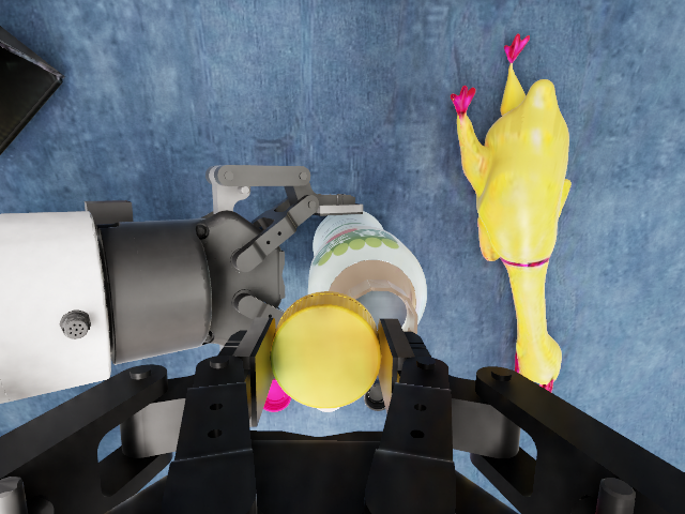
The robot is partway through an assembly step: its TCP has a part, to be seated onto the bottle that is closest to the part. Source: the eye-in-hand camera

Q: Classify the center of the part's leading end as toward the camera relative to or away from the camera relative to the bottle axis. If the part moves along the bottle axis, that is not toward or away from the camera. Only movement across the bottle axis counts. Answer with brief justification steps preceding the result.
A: Leading end at [327, 340], bottle at [379, 325]
Gap along the axis ≈ 15.2 mm
Pushed straight on, it lands at [326, 326]
Its miss has a component of 12.3 px toward the camera
Scale that way ≈ 2.26 px/mm
Offset = 12.3 / 2.26 = 5.4 mm
=> toward
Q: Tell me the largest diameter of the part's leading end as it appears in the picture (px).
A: 102
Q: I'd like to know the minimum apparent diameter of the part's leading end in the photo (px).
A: 96
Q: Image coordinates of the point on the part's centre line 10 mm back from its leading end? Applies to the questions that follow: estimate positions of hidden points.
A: [326, 351]
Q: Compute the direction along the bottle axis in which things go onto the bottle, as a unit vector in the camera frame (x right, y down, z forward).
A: [-0.07, -0.19, 0.98]
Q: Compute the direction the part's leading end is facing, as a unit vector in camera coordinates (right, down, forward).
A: [-0.01, -0.18, 0.98]
